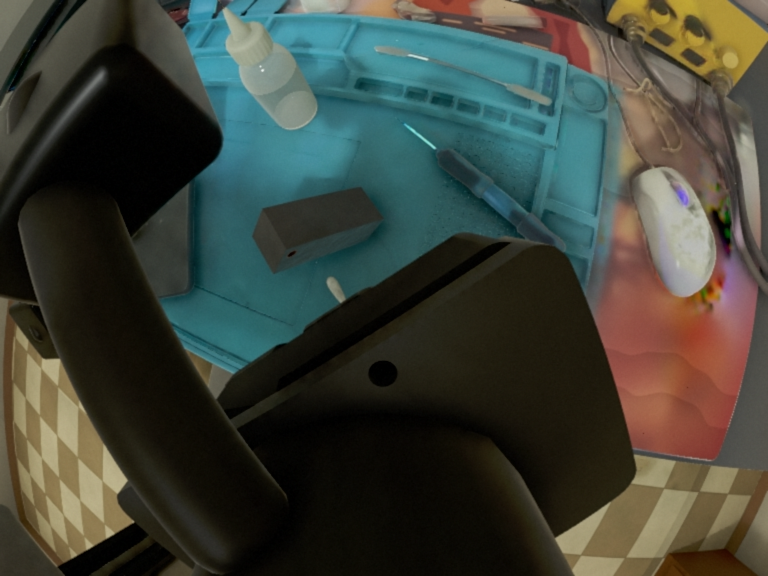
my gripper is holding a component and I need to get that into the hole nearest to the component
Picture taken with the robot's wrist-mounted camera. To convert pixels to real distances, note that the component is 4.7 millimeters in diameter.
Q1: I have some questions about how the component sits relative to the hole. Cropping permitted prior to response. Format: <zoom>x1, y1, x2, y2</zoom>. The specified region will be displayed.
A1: <zoom>250, 180, 390, 320</zoom>
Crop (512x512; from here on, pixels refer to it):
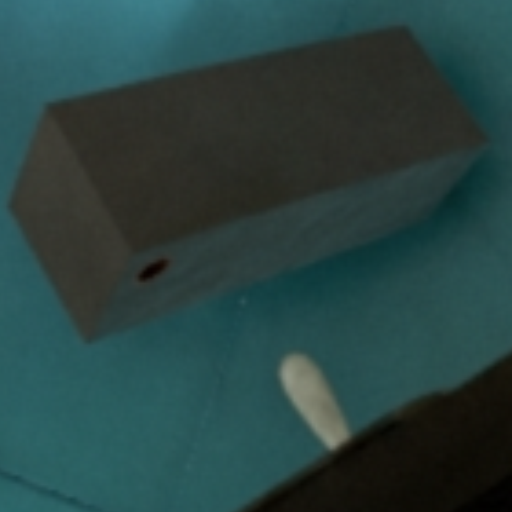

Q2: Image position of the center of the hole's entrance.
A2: (153, 270)

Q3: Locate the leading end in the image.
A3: (288, 356)

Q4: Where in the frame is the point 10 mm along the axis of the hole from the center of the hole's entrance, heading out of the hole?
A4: (189, 328)

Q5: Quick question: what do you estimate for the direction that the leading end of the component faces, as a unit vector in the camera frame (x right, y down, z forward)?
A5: [-0.53, -0.84, 0.15]

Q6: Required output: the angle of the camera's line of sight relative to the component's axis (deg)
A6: 75

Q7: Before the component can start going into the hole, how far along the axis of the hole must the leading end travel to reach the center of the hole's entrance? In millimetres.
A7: 24.0 mm

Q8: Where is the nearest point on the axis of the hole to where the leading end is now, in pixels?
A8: (242, 414)

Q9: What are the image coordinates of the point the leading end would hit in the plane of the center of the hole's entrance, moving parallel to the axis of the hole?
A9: (192, 203)

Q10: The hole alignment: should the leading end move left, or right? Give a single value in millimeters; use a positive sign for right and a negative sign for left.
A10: -9.0

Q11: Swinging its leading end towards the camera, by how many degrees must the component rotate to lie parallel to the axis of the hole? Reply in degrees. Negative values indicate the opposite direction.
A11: 0

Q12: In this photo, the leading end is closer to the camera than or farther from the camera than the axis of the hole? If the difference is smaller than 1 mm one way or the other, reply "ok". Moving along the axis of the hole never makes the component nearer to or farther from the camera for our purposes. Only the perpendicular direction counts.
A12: closer
